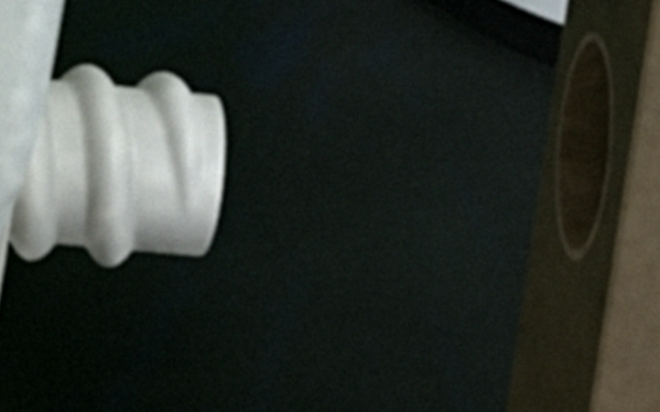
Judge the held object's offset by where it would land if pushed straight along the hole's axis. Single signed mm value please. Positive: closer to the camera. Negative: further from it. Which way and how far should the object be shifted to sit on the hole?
-3.0
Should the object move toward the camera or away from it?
away
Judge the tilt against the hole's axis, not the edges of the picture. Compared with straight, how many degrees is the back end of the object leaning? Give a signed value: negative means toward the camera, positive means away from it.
-3°
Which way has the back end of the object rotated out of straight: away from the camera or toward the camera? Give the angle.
Toward the camera, 3°
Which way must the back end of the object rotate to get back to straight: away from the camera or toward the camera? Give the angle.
Away from the camera, 3°
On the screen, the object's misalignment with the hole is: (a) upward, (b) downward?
(b) downward
